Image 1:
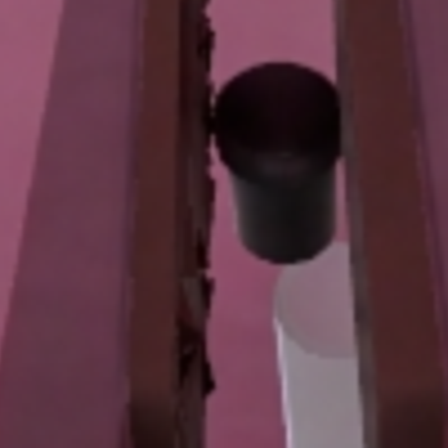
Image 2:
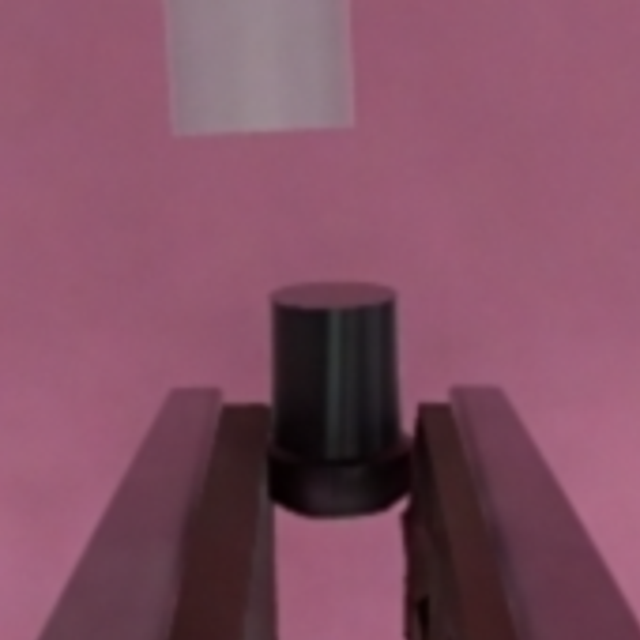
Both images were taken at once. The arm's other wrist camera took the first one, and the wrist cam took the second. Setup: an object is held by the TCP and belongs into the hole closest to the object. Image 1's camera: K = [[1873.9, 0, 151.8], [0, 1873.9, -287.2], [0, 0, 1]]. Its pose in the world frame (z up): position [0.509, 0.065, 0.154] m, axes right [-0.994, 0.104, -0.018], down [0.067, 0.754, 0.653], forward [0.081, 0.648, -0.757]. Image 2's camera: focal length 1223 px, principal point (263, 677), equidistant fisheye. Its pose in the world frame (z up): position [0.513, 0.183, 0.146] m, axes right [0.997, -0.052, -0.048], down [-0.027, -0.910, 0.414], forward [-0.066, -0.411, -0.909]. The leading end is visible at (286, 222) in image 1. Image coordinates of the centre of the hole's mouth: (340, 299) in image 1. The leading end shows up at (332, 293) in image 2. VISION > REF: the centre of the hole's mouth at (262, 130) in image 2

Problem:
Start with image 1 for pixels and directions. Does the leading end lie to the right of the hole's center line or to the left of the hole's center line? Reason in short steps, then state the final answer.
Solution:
Leading end at (286, 222), hole at (340, 299)
Gap along the axis ≈ 9.1 mm
Pushed straight in, it lands at (294, 299)
Its miss has a component of 46.2 px left
Scale that way ≈ 14.09 px/mm
Offset = 46.2 / 14.09 = 3.3 mm
So: left
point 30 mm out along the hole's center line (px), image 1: (320, 14)
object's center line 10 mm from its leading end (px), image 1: (278, 121)
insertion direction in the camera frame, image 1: [0.10, 0.78, 0.62]
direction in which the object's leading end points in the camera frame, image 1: [0.09, 0.81, 0.57]
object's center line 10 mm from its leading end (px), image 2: (337, 466)
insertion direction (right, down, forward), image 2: [-0.05, -0.90, -0.44]
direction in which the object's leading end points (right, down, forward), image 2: [-0.05, -0.87, -0.50]
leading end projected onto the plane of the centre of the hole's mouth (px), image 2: (325, 127)
